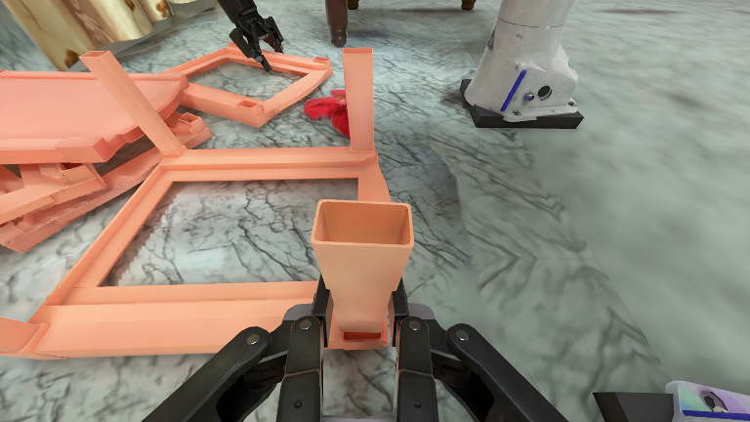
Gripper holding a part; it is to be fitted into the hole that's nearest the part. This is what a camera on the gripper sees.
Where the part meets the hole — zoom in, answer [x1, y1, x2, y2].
[300, 240, 440, 380]
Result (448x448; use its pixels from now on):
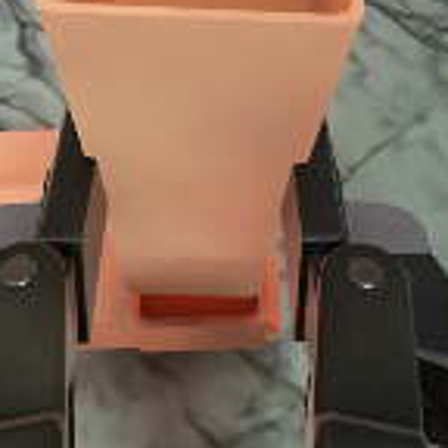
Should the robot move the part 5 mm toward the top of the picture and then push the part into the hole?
No. That move goes the wrong way. Tilt the part's back end 3° left, pivoting on its lower end. Turn it 3° counterclockwise, as seen from its back end. Move the part 5 mm toward the bottom of the picture. Then push it straight in.
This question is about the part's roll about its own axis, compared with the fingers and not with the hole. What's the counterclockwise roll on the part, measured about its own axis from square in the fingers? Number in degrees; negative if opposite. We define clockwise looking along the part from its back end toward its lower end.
-2
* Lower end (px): (194, 255)
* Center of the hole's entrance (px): (195, 278)
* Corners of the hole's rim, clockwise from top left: (132, 241), (258, 237), (262, 316), (128, 321)
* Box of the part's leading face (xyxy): [126, 216, 258, 296]
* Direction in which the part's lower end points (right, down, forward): [-0.05, 0.60, 0.80]
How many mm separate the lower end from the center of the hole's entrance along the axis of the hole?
Hard to tell when looking along the axis: probably 0 to 21 mm. A side view would settle it.
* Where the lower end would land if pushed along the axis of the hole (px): (195, 259)
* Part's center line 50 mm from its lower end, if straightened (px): (184, 199)
